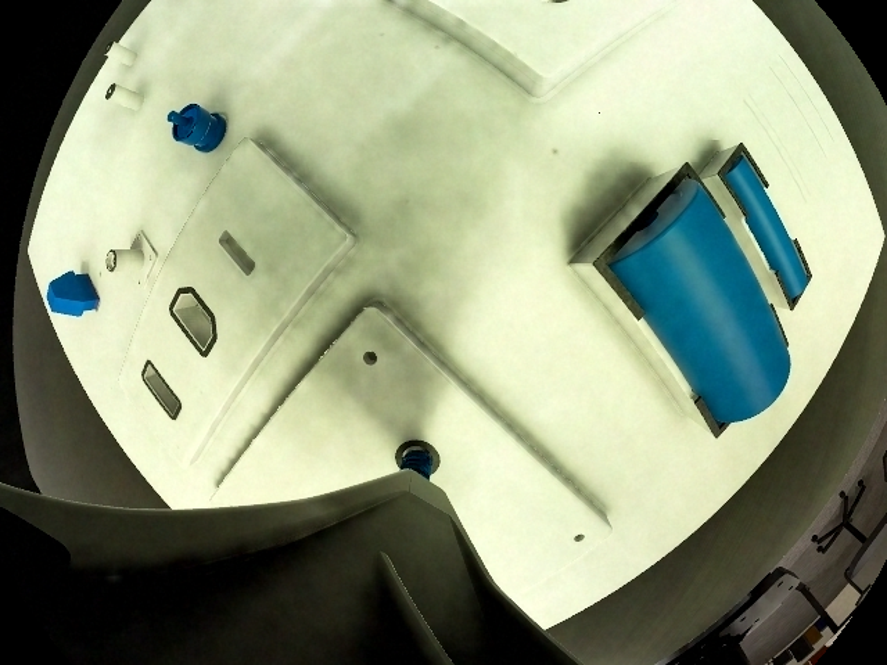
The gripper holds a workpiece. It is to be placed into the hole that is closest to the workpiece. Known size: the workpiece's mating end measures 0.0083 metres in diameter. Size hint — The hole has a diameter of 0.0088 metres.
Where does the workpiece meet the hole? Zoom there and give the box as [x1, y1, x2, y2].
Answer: [360, 400, 500, 540]
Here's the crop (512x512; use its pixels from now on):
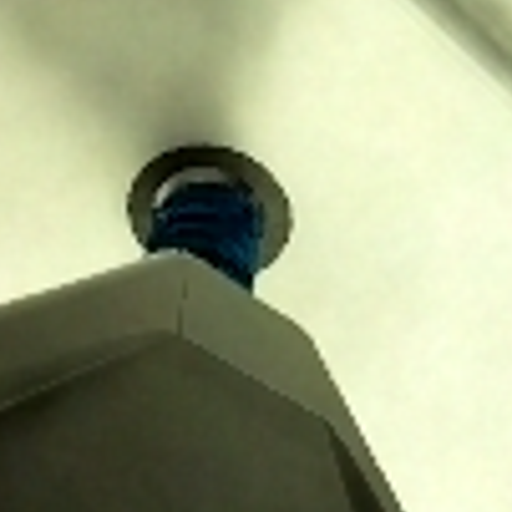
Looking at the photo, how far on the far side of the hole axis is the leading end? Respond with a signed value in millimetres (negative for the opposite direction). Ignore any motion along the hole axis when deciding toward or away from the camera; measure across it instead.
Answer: 0.0
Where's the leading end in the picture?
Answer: [207, 225]
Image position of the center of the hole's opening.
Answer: [209, 216]
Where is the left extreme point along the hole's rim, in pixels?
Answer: [153, 202]
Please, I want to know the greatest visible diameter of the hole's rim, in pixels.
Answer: 115 px
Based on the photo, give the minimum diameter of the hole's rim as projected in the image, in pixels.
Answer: 94 px
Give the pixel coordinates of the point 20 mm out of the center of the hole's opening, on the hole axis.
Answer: [167, 374]
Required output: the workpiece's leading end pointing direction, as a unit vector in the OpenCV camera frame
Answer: [0.04, -0.13, 0.99]
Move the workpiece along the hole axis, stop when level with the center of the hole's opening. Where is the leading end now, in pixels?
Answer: [210, 217]
